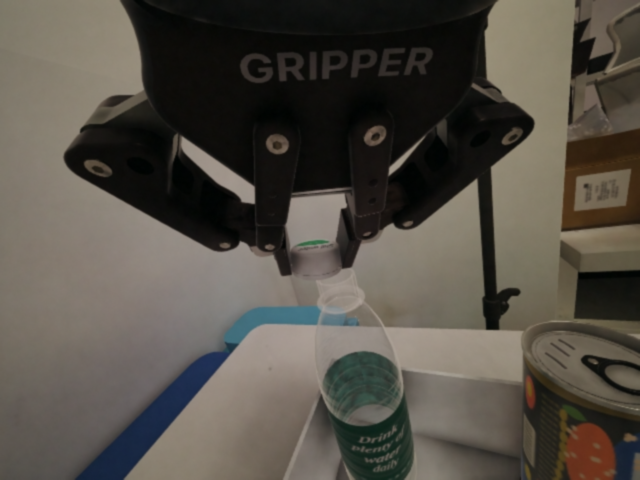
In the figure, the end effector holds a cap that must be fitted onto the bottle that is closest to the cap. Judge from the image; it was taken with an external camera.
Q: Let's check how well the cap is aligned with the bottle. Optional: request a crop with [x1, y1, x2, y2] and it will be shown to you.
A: [260, 220, 370, 330]
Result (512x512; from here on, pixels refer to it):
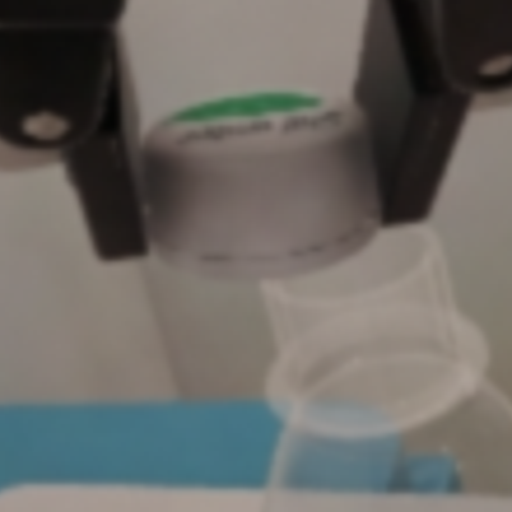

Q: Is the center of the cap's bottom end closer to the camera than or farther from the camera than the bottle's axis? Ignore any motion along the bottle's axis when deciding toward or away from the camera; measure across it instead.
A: farther

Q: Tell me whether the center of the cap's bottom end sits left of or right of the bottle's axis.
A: left

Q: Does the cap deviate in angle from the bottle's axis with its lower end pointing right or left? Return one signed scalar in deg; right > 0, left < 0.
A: -9

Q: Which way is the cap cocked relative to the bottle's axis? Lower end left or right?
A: left

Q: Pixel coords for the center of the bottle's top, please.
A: (348, 257)

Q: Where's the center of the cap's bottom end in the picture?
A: (265, 228)

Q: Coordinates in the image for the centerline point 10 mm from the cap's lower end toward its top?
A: (258, 162)

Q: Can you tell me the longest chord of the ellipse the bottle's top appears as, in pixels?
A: 185

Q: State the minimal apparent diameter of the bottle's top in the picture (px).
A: 81

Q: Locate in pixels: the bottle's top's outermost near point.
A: (363, 299)

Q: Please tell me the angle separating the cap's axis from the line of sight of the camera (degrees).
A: 66

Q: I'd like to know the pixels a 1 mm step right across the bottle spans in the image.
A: 7.2

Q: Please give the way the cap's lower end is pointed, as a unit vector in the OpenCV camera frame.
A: [0.09, 0.95, 0.29]

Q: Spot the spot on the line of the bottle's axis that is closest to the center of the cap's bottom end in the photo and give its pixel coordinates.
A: (341, 225)

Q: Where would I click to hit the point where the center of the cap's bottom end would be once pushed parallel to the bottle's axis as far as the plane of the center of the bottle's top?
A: (273, 259)
